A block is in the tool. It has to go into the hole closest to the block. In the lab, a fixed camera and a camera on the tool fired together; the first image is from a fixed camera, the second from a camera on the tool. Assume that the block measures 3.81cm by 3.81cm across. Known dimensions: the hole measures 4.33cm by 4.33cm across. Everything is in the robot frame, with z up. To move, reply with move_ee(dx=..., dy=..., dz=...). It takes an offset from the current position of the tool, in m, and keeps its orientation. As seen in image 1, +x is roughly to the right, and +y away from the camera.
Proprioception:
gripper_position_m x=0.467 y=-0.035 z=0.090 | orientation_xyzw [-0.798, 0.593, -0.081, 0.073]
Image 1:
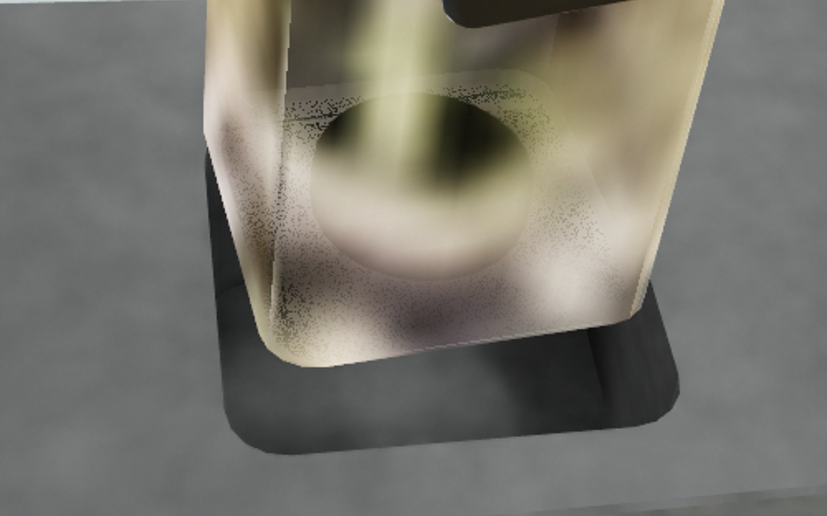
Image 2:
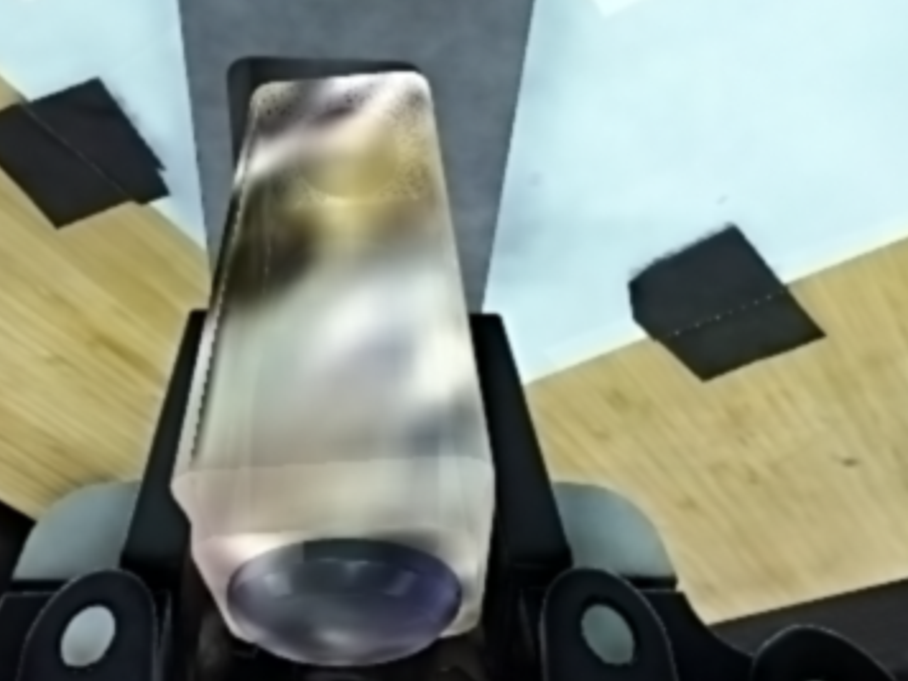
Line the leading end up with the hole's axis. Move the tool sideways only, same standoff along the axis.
move_ee(dx=0.003, dy=-0.005, dz=0.000)
